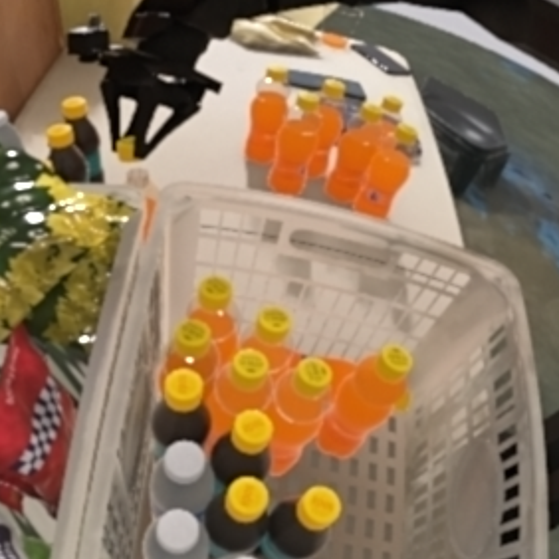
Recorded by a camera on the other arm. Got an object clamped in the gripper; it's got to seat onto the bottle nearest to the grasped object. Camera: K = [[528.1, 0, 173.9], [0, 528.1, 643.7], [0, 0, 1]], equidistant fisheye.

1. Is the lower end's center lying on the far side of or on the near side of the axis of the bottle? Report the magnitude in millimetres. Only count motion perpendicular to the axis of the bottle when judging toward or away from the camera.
Can't tell exactly from this view: somewhere between 15 mm to the near side and 1 mm to the far side. A closer look or another angle would help.
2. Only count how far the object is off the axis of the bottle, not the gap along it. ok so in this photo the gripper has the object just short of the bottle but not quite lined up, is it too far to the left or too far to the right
too far to the left
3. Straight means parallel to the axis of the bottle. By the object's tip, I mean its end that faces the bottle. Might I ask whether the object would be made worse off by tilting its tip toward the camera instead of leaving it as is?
Yes
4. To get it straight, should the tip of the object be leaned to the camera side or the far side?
Lean it 12° to the far side.
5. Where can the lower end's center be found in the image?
[133, 157]
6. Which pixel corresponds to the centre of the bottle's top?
[137, 173]
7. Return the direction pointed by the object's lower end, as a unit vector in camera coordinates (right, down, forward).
[0.02, 0.24, 0.97]
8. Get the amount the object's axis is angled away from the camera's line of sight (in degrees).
67 degrees
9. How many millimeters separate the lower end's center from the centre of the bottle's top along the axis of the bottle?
Hard to tell at this size: roughly 14 to 74 mm. A closer look would help.
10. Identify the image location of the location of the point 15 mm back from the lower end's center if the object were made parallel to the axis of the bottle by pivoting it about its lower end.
[132, 146]
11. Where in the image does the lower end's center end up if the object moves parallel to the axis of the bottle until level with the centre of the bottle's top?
[134, 176]
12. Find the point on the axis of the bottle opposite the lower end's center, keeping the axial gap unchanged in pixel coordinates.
[136, 155]
